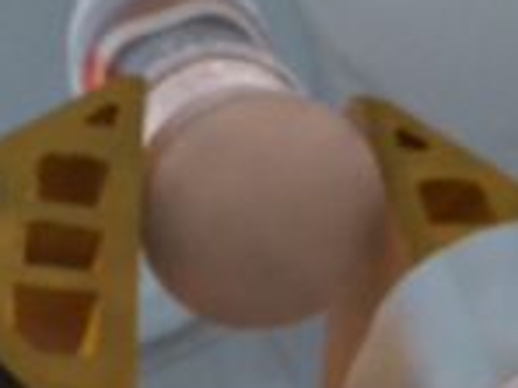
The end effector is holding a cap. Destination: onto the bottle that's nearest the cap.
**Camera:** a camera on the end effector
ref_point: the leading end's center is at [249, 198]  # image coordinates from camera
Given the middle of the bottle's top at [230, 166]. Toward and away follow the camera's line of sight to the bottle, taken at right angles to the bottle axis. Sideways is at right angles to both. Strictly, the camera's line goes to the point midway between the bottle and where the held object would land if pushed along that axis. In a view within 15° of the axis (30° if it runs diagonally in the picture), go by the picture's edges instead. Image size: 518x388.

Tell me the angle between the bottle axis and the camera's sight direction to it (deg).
20
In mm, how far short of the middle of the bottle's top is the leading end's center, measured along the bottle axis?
18 mm
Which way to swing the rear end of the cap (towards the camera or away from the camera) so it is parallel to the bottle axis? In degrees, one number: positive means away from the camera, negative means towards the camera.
7
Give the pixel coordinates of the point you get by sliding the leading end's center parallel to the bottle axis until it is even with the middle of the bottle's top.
[230, 165]
